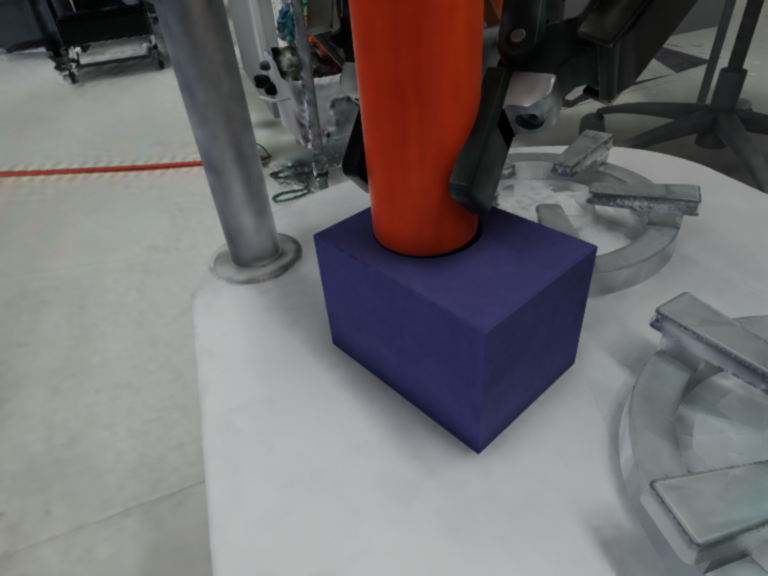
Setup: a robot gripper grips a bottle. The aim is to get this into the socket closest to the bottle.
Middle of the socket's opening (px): [427, 227]
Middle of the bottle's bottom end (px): [425, 229]
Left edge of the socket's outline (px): [372, 229]
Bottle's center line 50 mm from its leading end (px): [418, 75]
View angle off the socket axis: 59.5°
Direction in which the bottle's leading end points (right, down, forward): [0.08, 0.79, 0.60]
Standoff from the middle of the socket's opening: 0.9 mm
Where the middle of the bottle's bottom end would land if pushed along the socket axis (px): [425, 231]
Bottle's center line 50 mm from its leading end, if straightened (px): [420, 75]
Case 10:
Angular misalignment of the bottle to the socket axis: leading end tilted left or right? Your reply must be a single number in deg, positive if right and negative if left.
0.4
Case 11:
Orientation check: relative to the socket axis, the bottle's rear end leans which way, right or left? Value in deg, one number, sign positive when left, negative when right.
0.4
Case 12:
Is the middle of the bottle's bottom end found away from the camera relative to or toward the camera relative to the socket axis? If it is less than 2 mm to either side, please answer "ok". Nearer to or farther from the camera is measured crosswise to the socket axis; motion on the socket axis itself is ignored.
Toward
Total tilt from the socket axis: 0.4°
